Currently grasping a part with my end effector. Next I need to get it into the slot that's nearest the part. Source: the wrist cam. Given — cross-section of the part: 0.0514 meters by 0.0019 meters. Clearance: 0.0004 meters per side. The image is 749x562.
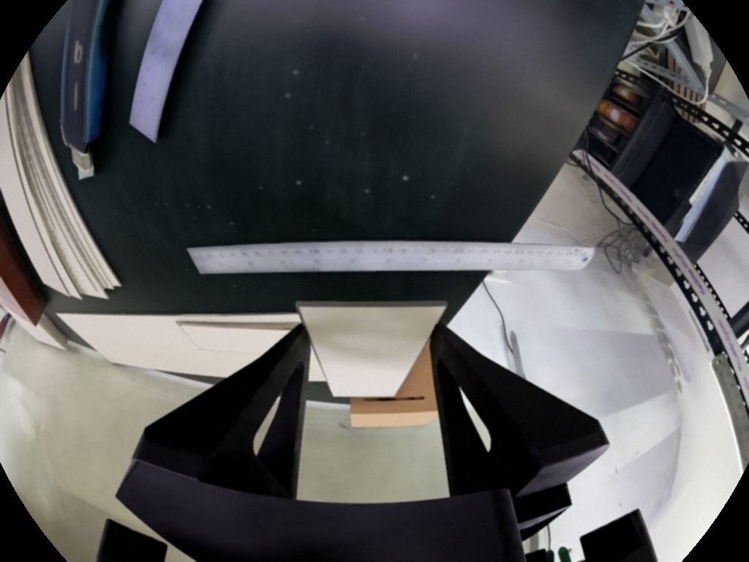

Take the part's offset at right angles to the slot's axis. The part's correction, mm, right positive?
26.4 mm
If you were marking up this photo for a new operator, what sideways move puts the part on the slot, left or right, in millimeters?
Right, 26.4 mm
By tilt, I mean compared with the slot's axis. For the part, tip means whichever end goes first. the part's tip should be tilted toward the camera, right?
yes
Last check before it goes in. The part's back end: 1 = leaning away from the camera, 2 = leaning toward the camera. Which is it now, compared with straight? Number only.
2
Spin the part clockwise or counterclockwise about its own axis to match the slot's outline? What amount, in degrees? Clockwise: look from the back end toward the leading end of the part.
0.0°
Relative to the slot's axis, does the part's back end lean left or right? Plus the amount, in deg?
1.5° right
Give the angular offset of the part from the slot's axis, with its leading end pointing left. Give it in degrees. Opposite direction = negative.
1.5
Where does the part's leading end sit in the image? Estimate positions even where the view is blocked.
(363, 395)
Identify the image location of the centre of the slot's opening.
(394, 399)
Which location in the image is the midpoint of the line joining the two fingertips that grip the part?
(370, 334)
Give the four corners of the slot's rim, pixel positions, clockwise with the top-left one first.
(364, 398), (424, 396), (424, 399), (364, 401)
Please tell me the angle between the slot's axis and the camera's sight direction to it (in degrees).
19.0
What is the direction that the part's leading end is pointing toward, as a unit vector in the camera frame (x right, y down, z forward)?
[-0.05, 0.55, 0.83]
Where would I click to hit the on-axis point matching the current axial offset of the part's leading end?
(395, 397)
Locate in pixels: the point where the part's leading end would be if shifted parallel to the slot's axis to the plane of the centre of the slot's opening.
(363, 397)
